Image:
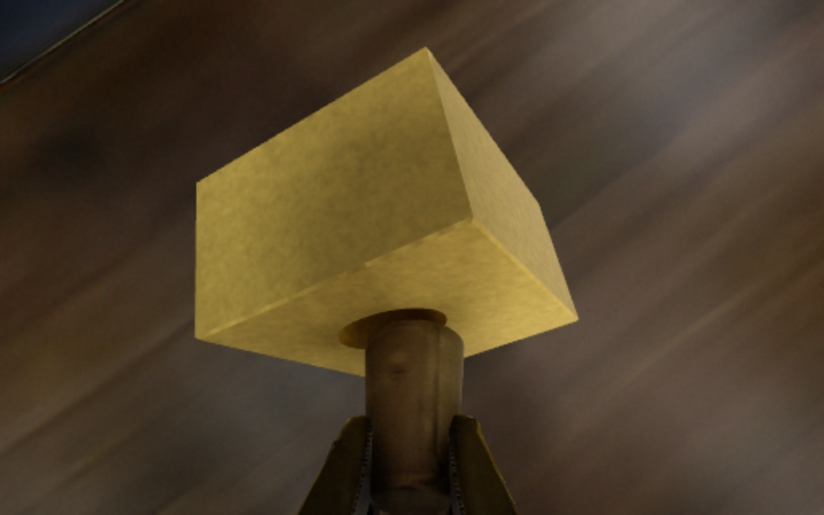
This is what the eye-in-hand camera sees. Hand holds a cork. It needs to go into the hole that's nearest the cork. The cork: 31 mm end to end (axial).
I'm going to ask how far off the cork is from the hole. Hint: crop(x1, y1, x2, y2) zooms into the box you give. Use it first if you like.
crop(190, 175, 530, 515)
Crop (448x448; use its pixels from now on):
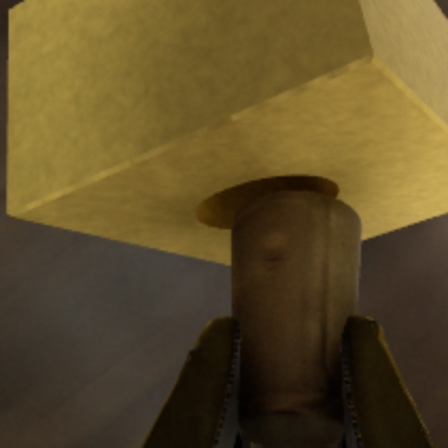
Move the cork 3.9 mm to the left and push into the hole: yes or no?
No. Swing the cork's tail end 11° to the right and 15° away from the viewer, pivoting on its leading end. Then make that move, and guide it straight in.
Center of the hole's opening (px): [267, 204]
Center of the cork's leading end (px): [296, 226]
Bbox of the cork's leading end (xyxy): [231, 189, 361, 258]
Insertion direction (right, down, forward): [-0.18, -0.88, 0.44]
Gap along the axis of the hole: 4.4 mm
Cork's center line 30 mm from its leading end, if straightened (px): [335, 431]
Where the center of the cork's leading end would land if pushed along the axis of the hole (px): [291, 200]
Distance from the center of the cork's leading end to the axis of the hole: 3.9 mm
